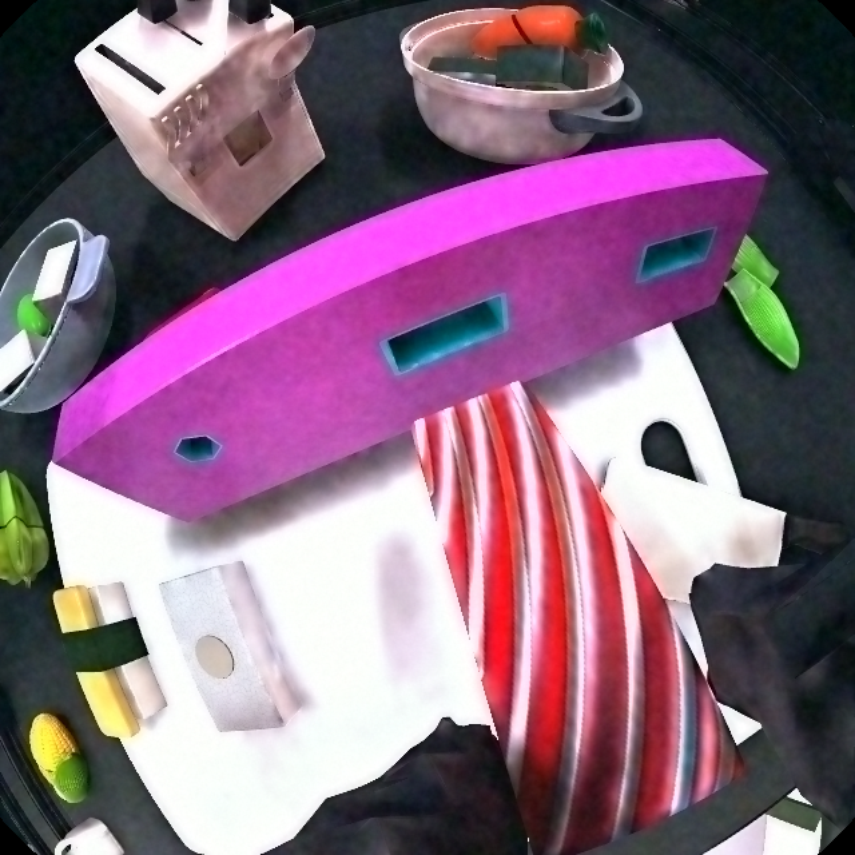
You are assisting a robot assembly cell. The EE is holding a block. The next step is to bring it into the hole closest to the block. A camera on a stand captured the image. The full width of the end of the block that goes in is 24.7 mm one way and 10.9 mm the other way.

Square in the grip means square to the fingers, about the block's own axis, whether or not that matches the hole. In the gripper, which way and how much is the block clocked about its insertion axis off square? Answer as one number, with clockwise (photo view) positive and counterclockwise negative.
8.8°
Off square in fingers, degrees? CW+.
+8.8°
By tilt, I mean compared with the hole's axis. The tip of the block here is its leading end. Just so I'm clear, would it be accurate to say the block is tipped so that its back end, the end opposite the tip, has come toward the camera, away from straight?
Yes
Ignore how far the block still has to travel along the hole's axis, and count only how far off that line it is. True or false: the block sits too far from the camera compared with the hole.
True
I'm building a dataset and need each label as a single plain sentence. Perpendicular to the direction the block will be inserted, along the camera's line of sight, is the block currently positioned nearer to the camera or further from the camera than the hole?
It is positioned further from the camera.
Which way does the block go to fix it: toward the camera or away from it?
Toward the camera, 7 mm.
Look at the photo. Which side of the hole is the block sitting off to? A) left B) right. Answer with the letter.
A
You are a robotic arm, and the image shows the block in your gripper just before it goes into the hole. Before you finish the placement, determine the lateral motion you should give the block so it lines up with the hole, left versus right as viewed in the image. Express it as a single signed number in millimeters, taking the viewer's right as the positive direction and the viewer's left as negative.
+3 mm
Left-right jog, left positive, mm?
-3 mm
